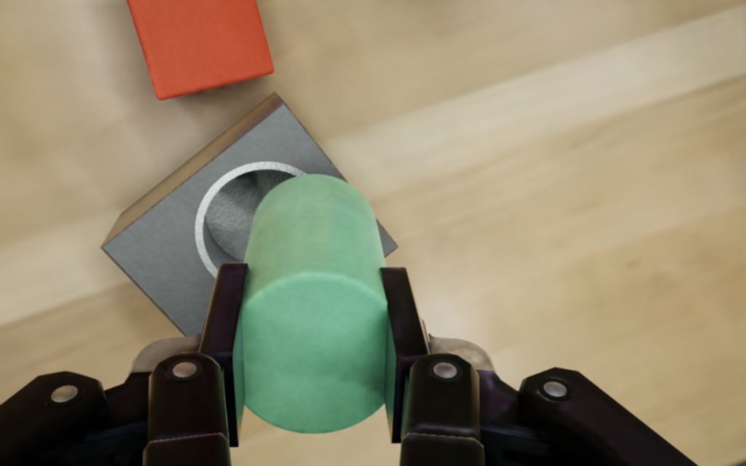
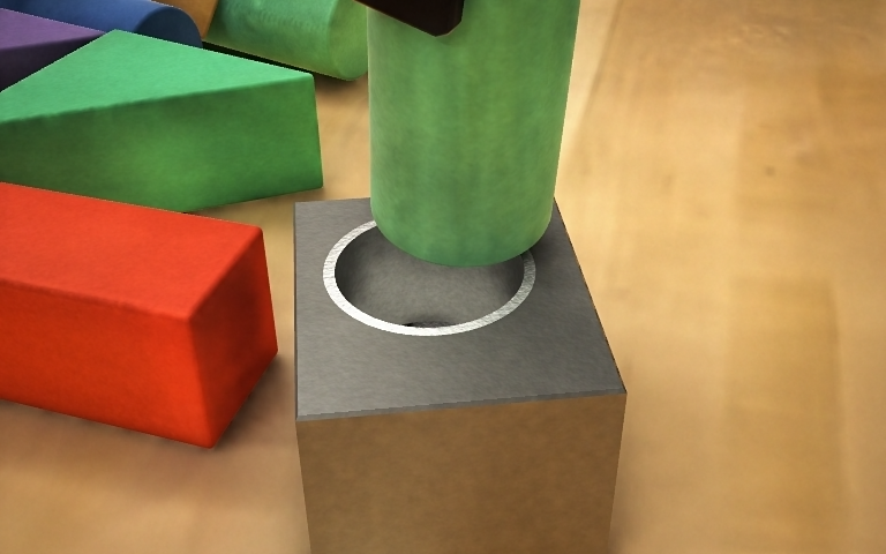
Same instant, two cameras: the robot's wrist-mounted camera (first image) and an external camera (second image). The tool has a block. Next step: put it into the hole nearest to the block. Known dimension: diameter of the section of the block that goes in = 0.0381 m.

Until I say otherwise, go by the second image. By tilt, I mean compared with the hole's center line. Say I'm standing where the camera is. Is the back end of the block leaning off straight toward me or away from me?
Toward
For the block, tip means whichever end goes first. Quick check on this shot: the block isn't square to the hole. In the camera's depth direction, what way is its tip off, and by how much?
Away from the camera, 9°
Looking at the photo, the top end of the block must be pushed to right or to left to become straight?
left
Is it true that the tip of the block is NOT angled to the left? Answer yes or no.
no
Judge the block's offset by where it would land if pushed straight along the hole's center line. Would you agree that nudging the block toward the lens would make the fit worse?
No
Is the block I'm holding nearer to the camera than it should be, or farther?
It's farther than it should be.
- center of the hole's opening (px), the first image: [267, 231]
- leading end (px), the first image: [315, 233]
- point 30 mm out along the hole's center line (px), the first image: [272, 258]
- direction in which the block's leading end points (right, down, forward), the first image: [-0.07, -0.35, 0.93]
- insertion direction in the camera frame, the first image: [-0.19, -0.25, 0.95]
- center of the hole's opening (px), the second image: [429, 267]
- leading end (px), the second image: [461, 206]
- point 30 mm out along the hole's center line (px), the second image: [427, 139]
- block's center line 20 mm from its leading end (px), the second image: [465, 130]
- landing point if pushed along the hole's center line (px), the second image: [461, 233]
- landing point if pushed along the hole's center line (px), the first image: [312, 227]
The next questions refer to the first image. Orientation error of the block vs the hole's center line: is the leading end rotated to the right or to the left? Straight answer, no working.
right
